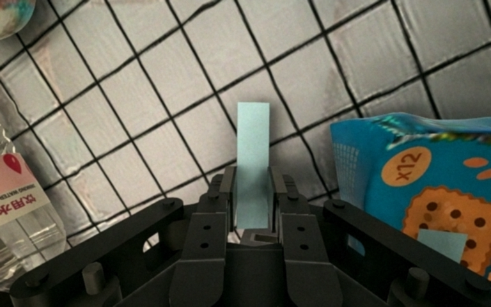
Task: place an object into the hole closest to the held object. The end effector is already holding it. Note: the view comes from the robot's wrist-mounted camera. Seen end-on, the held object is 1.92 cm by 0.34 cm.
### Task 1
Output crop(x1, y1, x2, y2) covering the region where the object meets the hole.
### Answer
crop(170, 120, 350, 300)
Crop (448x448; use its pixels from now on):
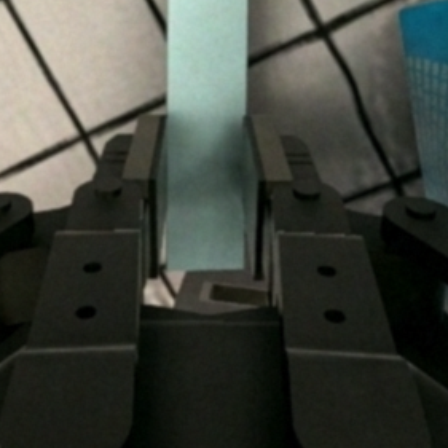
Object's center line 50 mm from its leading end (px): (206, 65)
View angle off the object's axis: 69.9°
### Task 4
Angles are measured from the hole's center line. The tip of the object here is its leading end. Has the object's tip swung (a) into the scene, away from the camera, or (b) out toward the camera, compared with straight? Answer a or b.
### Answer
b
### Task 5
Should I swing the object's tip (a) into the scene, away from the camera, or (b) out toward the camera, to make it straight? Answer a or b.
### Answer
a
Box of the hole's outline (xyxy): [208, 283, 302, 312]
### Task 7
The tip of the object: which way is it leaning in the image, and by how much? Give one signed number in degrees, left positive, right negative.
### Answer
-1.7°
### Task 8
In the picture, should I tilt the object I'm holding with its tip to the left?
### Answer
Yes
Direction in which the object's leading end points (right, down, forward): [-0.01, 1.00, 0.08]
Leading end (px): (204, 267)
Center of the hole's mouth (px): (255, 297)
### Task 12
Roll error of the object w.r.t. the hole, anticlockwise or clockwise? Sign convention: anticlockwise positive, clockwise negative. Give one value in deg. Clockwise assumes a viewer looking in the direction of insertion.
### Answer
+16.4
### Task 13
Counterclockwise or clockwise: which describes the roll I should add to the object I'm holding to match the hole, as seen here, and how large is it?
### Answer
Clockwise, 16.4°.
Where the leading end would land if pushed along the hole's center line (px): (204, 295)
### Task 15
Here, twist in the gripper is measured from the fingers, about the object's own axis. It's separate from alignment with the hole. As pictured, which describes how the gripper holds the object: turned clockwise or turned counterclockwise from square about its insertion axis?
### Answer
It's held turned counterclockwise from square.
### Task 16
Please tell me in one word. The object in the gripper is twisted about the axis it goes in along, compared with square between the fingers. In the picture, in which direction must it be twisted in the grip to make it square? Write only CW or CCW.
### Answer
CW
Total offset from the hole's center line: 12.9 mm
